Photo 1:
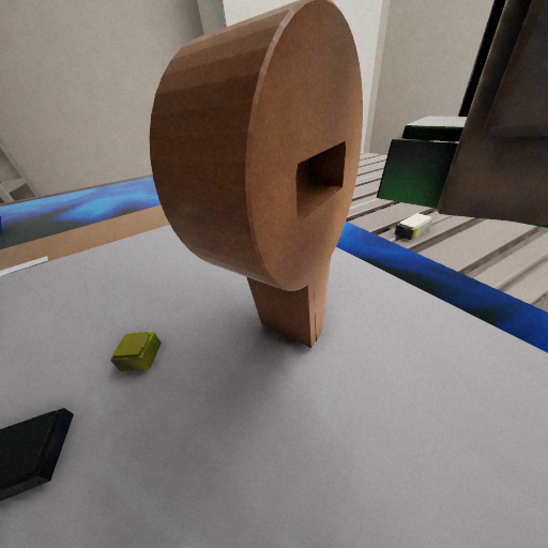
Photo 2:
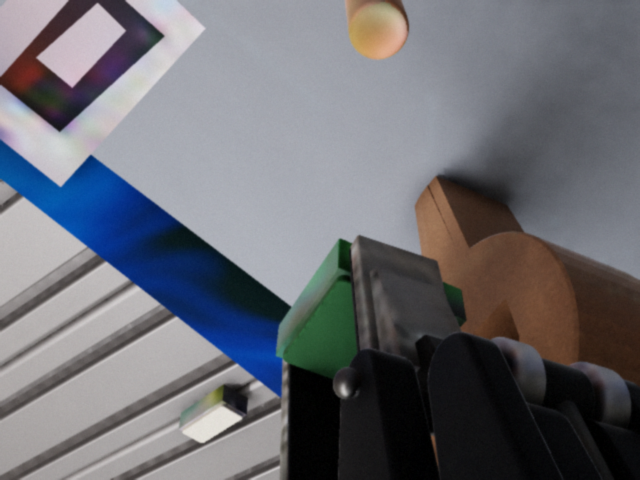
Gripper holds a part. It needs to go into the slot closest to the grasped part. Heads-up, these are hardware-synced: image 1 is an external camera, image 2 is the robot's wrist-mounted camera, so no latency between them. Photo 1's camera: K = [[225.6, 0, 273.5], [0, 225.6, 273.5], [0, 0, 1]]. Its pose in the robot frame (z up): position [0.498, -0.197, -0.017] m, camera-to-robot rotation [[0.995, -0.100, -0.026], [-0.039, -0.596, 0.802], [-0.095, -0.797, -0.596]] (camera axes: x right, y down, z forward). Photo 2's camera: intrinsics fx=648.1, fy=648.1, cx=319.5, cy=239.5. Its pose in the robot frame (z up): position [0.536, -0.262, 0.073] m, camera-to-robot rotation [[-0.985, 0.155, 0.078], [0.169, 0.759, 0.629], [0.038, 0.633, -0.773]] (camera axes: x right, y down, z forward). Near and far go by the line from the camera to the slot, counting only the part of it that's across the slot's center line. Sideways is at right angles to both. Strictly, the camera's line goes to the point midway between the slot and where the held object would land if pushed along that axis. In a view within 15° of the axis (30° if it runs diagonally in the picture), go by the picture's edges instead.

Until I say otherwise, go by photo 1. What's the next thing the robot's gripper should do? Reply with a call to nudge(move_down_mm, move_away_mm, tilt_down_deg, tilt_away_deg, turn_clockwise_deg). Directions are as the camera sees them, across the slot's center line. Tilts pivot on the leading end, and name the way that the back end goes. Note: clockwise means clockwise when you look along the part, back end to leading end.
nudge(6.9, 10.0, -4, 0, -2)
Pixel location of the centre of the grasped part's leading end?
(401, 151)
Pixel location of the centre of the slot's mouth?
(324, 178)
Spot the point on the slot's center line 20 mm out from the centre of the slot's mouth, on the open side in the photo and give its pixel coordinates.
(394, 182)
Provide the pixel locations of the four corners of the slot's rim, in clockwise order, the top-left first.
(295, 164), (346, 140), (342, 187), (297, 224)
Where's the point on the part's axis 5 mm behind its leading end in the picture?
(427, 153)
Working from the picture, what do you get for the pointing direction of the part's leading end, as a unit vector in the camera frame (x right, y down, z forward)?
[-0.83, -0.33, 0.46]
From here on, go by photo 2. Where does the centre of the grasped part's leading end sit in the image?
(426, 349)
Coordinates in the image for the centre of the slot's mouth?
(472, 363)
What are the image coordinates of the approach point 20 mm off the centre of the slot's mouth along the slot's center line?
(407, 343)
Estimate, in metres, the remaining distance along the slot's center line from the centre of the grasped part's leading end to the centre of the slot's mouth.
0.021 m
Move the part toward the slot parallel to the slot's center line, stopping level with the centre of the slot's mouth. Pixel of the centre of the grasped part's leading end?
(499, 372)
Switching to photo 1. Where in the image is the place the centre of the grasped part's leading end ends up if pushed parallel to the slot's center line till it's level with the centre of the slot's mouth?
(313, 151)
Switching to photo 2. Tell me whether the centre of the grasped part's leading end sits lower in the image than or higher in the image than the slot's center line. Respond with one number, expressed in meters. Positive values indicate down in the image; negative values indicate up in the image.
0.000
